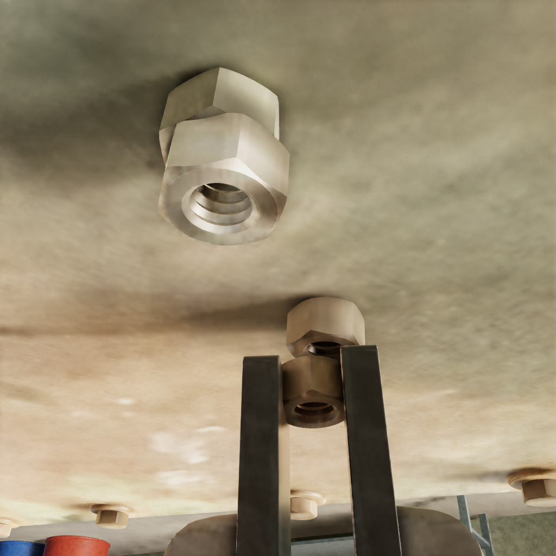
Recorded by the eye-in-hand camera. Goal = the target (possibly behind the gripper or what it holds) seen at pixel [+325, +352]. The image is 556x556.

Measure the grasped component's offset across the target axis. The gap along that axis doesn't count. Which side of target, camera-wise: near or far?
Far.

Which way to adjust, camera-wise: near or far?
Near.

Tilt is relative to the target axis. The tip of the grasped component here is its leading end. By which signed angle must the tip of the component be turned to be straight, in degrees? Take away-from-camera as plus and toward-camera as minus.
-5°

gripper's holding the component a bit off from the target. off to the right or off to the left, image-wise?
to the left

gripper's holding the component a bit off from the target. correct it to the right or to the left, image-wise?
to the right

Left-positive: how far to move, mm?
-2.6 mm

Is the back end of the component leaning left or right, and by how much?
Right, 3°
